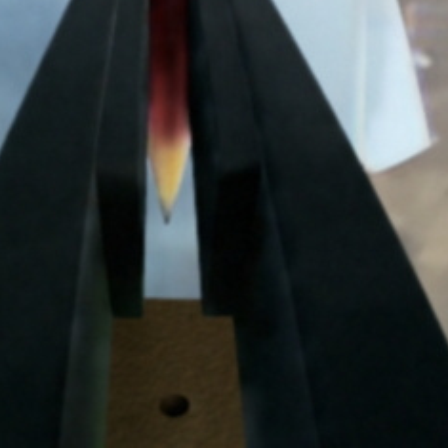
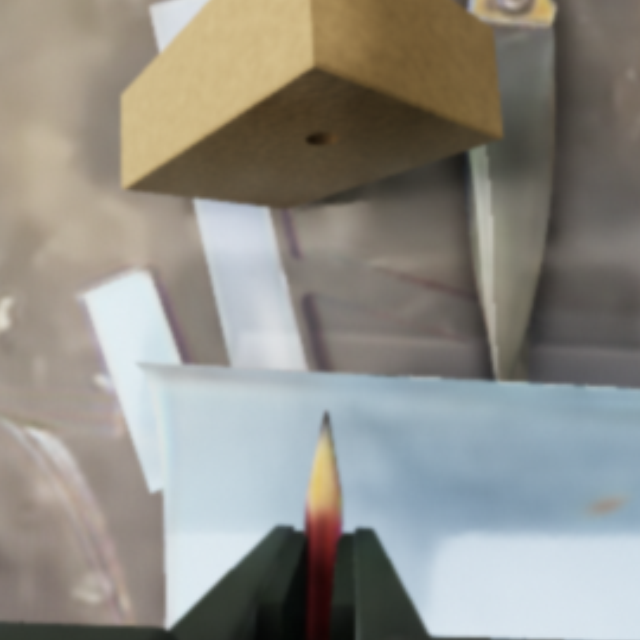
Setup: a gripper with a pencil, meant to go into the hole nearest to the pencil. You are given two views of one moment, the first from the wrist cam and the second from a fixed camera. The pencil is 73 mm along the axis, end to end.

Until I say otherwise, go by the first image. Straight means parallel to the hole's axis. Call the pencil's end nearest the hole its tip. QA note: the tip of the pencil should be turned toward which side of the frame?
Right
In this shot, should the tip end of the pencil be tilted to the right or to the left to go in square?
It should be tilted to the right.
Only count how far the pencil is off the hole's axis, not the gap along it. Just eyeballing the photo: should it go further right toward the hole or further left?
It should go further left.
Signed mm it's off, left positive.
-2.3 mm
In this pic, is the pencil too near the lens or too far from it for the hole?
Too far
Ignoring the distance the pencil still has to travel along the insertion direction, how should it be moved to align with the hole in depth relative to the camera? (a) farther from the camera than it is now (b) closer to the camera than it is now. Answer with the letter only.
b
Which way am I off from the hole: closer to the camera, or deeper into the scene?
Deeper into the scene.
